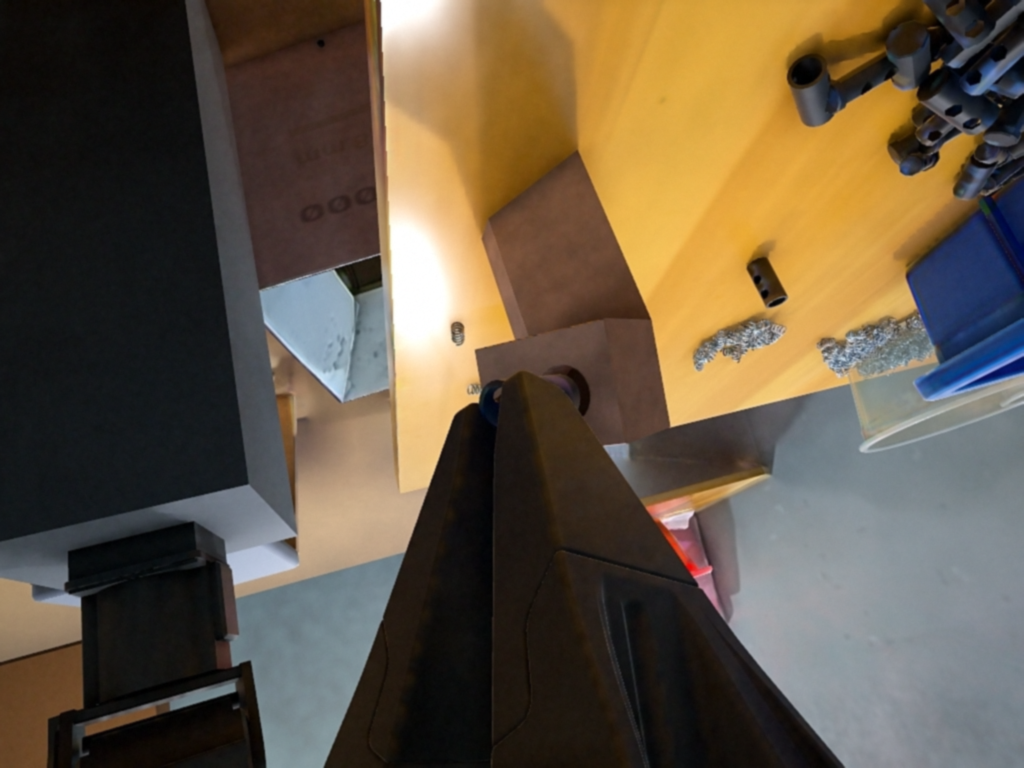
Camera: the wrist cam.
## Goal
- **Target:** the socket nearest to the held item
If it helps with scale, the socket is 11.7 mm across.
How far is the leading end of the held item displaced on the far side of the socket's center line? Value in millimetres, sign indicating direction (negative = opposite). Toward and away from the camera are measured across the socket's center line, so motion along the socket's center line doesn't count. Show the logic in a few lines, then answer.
Leading end at (561, 397), socket at (562, 395)
Gap along the axis ≈ 4.9 mm
Pushed straight in, it lands at (574, 394)
Its miss has a component of 11.7 px towards the camera
Scale that way ≈ 4.57 px/mm
Offset = 11.7 / 4.57 = 2.6 mm
Final answer: -2.6
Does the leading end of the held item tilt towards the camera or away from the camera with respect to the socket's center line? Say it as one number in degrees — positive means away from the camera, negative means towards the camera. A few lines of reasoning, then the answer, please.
If it were straight, the held item would be seen about 30° from end-on
It's seen about 35° from end-on
Its rear end leans 35 - 30 = 5° away from the camera, so its leading end points towards the camera
Final answer: -5
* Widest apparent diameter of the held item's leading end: 46 px
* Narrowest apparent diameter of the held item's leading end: 38 px
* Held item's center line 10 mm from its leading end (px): (528, 401)
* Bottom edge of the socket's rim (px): (568, 425)
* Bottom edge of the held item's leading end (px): (565, 420)
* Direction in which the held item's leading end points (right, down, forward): [0.63, -0.06, 0.77]
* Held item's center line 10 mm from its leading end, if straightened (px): (532, 402)
